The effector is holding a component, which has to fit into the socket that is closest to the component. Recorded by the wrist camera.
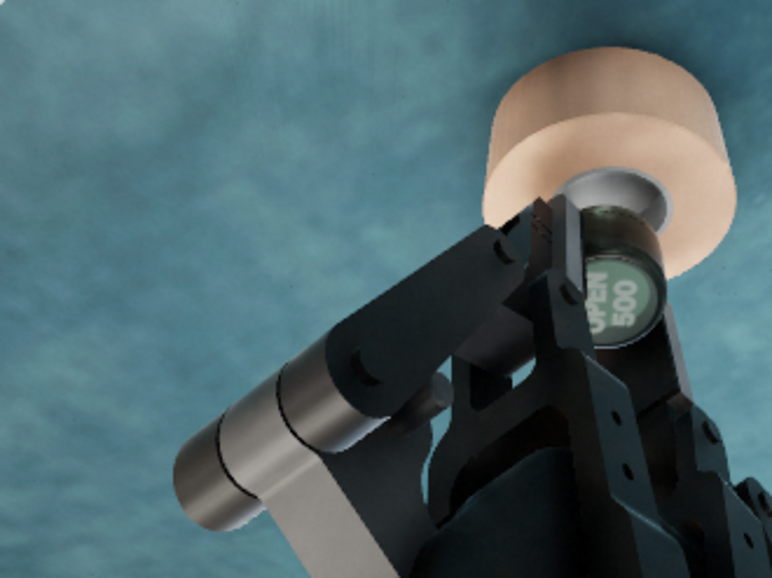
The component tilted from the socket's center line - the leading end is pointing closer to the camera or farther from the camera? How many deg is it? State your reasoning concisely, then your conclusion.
If it were straight, the component would be seen about 50° from end-on
It's seen about 35° from end-on
Its tail end leans 50 - 35 = 15° closer to the camera, so its leading end points farther from the camera
=> Farther, 15 deg

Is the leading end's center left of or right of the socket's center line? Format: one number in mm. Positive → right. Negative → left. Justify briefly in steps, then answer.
Leading end at (603, 254), socket at (610, 212)
Gap along the axis ≈ 16.0 mm
Pushed straight in, it lands at (600, 208)
Its miss has a component of 9.7 px left
Scale that way ≈ 3.63 px/mm
Offset = 9.7 / 3.63 = 2.7 mm
=> -2.7

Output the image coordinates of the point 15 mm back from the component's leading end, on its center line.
(606, 291)

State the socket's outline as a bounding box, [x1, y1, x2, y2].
[553, 171, 666, 250]

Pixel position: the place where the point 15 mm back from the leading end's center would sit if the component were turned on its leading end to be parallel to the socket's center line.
(605, 303)

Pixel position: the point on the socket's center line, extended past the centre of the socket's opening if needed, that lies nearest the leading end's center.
(613, 258)
